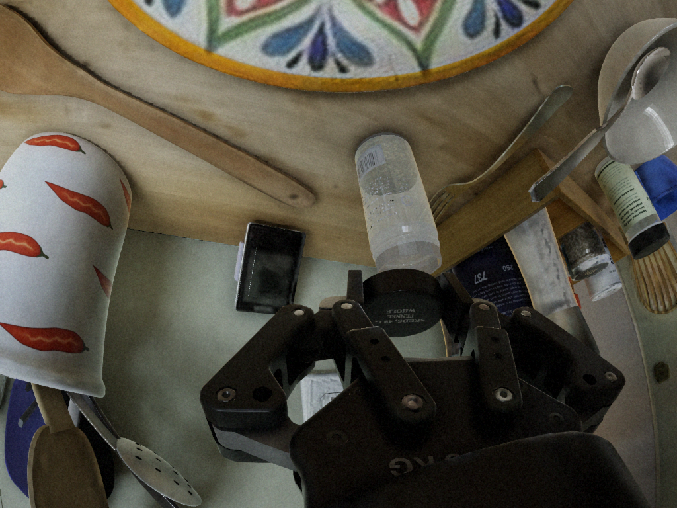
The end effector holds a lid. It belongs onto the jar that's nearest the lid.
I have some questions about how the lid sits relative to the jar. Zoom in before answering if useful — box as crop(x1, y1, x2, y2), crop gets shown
crop(300, 170, 480, 350)
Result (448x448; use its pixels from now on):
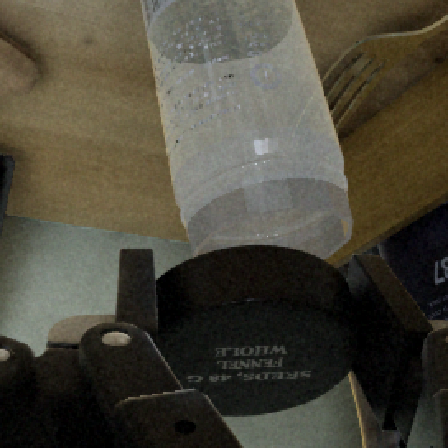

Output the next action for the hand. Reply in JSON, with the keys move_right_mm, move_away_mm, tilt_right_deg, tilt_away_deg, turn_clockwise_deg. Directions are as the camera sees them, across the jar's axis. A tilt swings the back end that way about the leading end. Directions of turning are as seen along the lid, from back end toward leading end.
{"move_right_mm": 9.5, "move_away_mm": 15.2, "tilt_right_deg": 4, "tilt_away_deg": 17, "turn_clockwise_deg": 0}

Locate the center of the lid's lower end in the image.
[245, 314]

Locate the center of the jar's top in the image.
[273, 246]

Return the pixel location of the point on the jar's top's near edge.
[268, 210]

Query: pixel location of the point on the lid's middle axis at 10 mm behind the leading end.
[249, 352]

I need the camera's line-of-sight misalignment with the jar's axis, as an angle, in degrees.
67

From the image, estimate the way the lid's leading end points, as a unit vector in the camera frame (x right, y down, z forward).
[0.05, -0.73, 0.68]

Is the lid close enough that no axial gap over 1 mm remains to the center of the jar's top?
No

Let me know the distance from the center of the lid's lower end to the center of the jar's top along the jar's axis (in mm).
21.0

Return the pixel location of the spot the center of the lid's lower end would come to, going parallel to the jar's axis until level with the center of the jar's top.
[229, 229]
